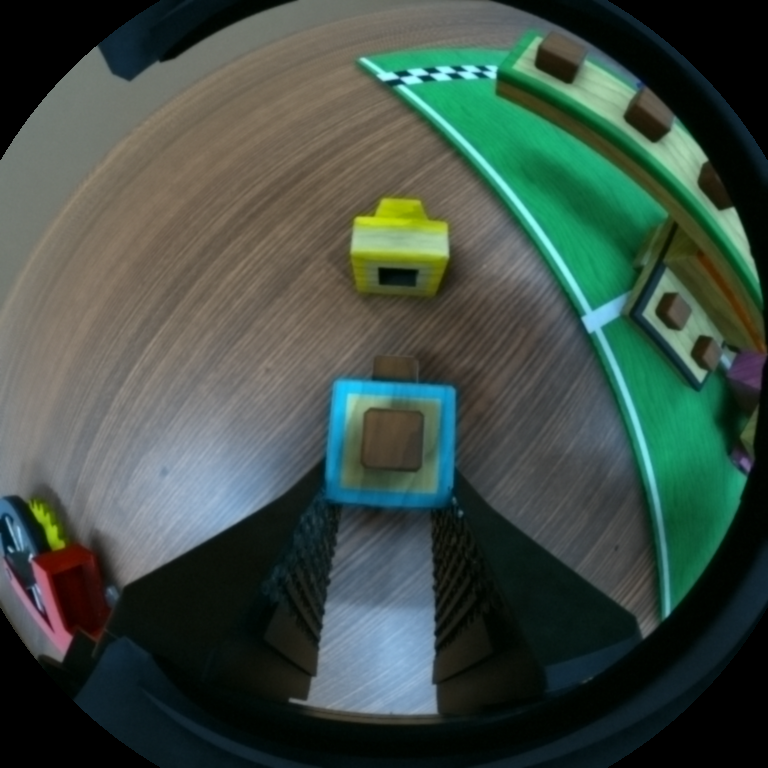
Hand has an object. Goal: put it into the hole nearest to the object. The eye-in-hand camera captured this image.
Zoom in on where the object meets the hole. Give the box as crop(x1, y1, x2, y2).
crop(250, 160, 570, 480)
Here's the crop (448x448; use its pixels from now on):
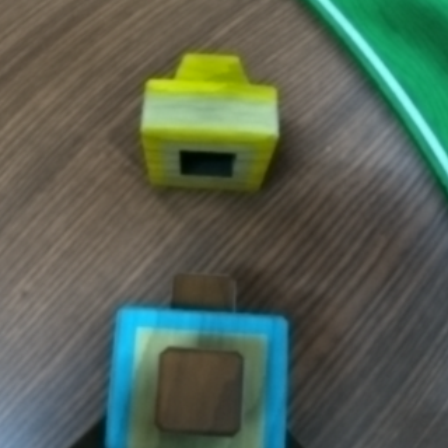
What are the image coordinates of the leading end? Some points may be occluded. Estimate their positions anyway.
(203, 281)
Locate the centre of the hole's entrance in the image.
(207, 164)
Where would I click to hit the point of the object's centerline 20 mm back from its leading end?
(198, 370)
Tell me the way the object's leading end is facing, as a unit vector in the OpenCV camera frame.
[0.06, -0.96, 0.28]
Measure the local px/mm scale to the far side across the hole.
1.8
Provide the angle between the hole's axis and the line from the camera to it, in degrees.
63
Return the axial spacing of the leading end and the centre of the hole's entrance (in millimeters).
32
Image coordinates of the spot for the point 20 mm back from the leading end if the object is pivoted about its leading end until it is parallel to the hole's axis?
(198, 371)
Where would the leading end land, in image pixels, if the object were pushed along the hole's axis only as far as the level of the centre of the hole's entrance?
(209, 155)
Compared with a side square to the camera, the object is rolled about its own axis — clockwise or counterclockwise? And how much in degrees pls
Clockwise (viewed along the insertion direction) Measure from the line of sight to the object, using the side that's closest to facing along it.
1° clockwise
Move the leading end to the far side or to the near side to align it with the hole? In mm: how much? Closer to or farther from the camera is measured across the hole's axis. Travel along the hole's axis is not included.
5 mm to the far side
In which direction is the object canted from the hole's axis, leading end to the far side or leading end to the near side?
Far side
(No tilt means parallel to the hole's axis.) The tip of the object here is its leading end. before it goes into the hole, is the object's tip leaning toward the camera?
no
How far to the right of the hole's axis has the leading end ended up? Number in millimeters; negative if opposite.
0
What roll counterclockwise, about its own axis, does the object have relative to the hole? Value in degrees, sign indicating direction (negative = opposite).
0
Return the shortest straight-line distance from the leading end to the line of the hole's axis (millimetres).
5
